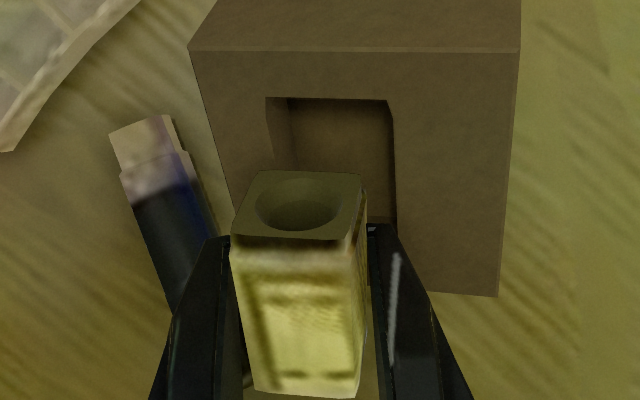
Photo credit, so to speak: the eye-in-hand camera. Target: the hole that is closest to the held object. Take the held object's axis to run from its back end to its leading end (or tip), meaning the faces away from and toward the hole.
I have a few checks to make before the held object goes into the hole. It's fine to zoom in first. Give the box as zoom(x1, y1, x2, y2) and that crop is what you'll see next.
zoom(120, 0, 500, 380)
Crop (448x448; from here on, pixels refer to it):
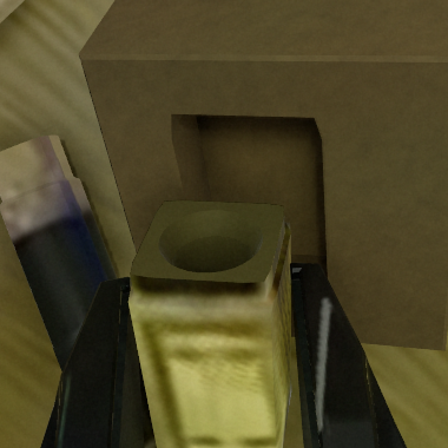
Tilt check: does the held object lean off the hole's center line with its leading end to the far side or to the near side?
Far side
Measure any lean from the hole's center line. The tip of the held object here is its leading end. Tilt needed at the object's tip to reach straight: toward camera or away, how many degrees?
Toward, 8°
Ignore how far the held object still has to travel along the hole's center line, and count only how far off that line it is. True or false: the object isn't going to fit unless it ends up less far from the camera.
True
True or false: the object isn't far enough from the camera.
False
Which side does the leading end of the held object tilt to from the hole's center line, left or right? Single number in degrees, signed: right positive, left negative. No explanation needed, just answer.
-2
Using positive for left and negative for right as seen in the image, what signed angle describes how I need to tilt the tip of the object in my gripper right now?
-2°
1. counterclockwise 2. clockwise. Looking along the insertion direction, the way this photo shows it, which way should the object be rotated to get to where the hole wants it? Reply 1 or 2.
1
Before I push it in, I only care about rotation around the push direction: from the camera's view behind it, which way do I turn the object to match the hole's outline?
Counterclockwise
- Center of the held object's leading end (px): (232, 295)
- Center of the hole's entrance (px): (256, 218)
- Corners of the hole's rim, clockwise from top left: (166, 113), (320, 117), (331, 306), (206, 295)
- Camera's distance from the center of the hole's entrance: 13.6 cm
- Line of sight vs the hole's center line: 44 deg
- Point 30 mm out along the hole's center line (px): (215, 356)
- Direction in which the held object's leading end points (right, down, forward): [0.16, -0.60, 0.79]
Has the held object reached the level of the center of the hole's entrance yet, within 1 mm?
No
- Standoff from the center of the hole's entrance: 8.7 mm
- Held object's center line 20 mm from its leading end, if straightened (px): (204, 389)
